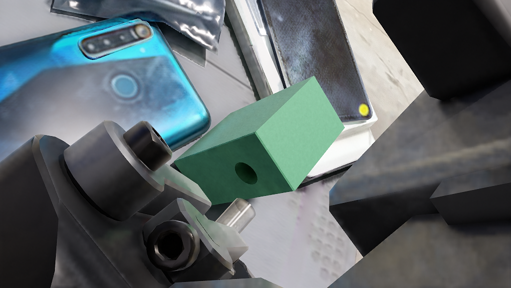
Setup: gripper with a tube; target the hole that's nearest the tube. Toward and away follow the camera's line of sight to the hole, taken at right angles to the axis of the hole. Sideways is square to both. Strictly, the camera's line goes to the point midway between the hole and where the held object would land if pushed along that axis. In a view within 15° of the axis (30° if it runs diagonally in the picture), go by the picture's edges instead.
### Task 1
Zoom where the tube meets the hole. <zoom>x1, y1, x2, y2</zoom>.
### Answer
<zoom>220, 130, 330, 240</zoom>
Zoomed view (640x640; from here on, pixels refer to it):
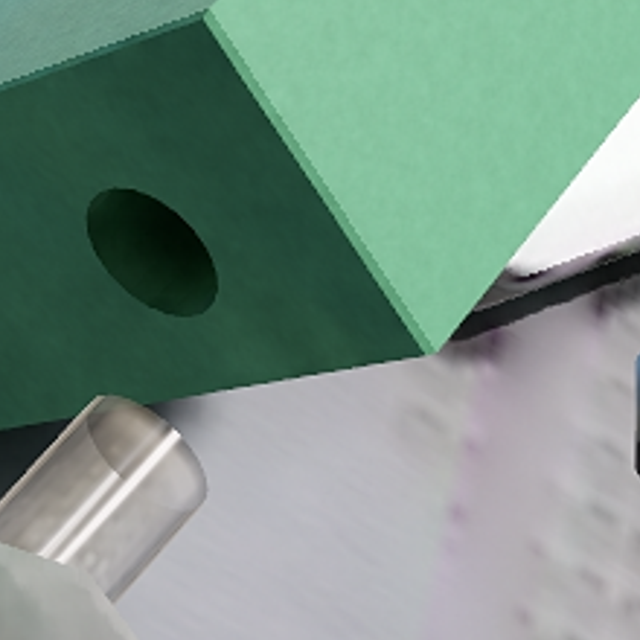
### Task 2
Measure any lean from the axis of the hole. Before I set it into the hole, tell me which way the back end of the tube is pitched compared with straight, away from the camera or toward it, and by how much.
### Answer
Away from the camera by 2.9°
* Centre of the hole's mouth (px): [151, 253]
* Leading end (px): [146, 453]
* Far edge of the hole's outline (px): [121, 287]
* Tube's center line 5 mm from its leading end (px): [103, 500]
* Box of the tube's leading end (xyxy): [86, 395, 207, 510]
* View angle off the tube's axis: 61.7°
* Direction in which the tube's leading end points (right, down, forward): [0.58, -0.57, 0.58]
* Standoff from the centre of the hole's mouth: 13 mm
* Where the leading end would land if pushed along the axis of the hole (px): [248, 337]
